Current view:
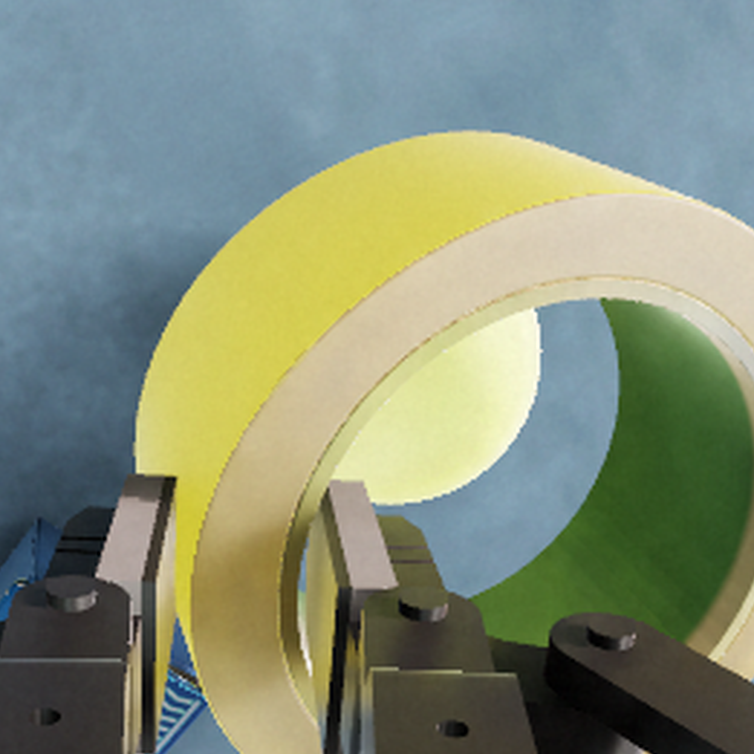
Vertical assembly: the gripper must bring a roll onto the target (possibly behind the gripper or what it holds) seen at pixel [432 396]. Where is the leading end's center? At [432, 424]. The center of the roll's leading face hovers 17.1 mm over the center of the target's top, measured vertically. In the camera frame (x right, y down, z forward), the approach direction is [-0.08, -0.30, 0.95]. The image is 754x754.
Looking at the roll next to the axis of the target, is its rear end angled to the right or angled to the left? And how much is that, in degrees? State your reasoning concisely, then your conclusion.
Leading end at [432, 424]
30 mm back along its center line: [503, 499]
If it were straight, that would be at [488, 488]
The difference has a component of 16.5 px to the right
At about 6.12 px/mm, that's 16.5 / 6.12 = 2.7 mm
Its rear end leans asin(2.7 / 30) = 5° that way, so its leading end points to the left
=> 5 deg right

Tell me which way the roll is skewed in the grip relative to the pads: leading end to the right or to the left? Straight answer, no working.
Left

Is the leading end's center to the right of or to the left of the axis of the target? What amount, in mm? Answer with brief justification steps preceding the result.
Leading end at [432, 424], target at [432, 396]
Gap along the axis ≈ 17.1 mm
Pushed straight on, it lands at [406, 395]
Its miss has a component of 26.6 px to the left
Scale that way ≈ 5.04 px/mm
Offset = 26.6 / 5.04 = 5.3 mm
=> 5.3 mm left

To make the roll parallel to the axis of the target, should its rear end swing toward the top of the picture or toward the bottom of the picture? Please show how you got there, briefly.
Leading end at [432, 424]
30 mm back along its center line: [503, 499]
If it were straight, that would be at [488, 488]
The difference has a component of 12.4 px toward the bottom of the picture
At about 6.16 px/mm, that's 12.4 / 6.16 = 2.0 mm
Its rear end leans asin(2.0 / 30) = 4° that way, so its leading end points toward the top of the picture
=> Up

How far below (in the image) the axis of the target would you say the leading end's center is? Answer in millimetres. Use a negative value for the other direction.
-0.3

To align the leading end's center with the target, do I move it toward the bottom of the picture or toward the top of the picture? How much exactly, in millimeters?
0.3 mm down

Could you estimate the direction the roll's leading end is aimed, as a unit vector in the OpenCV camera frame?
[-0.17, -0.36, 0.92]

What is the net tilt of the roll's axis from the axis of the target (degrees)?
6
